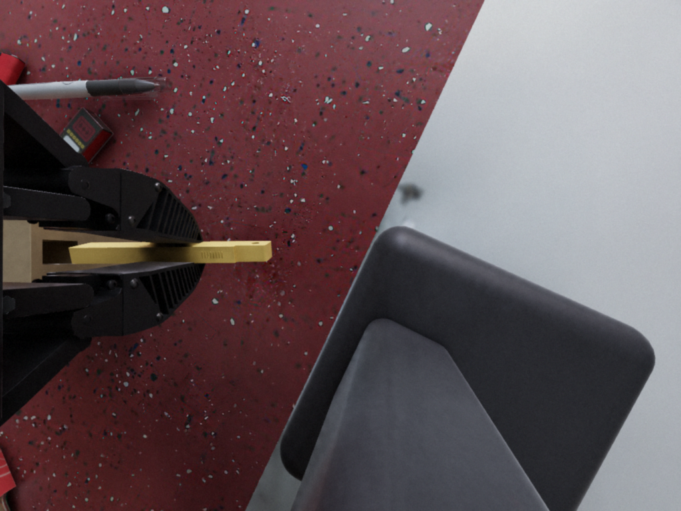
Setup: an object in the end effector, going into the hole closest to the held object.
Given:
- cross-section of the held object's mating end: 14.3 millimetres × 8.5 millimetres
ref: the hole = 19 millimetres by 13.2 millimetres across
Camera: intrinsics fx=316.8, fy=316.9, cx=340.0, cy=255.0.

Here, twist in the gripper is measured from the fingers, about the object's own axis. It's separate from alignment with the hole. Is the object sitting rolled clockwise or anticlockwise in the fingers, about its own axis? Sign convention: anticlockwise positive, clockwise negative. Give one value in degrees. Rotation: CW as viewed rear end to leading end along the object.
13

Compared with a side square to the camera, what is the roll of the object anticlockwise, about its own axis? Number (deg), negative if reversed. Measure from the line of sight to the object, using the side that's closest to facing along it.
12

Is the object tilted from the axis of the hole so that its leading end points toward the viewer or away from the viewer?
toward

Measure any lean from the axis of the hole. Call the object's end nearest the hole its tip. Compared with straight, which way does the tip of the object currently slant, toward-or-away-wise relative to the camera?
Toward the camera

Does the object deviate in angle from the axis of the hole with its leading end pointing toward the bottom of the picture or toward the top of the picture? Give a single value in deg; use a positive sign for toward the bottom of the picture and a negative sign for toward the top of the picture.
0

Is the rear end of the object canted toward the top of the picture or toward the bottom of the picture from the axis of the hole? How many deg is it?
0°

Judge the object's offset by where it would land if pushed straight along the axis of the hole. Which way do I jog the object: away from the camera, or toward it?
away

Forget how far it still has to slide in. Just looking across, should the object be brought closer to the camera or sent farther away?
farther away

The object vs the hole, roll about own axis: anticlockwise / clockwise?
anticlockwise

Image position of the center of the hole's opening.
(61, 252)

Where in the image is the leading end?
(80, 252)

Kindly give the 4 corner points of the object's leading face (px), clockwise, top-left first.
(67, 247), (90, 242), (93, 257), (70, 263)

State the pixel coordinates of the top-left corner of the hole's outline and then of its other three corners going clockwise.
(42, 239), (77, 241), (77, 263), (42, 264)

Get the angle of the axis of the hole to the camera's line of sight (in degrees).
40°

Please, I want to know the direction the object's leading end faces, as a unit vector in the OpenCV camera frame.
[-1.00, 0.01, 0.06]

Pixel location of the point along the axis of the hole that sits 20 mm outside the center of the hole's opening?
(93, 252)

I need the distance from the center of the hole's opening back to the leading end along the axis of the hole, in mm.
14 mm

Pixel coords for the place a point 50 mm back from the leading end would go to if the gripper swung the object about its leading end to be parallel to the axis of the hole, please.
(165, 252)

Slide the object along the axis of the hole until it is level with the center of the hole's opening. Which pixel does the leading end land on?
(57, 253)
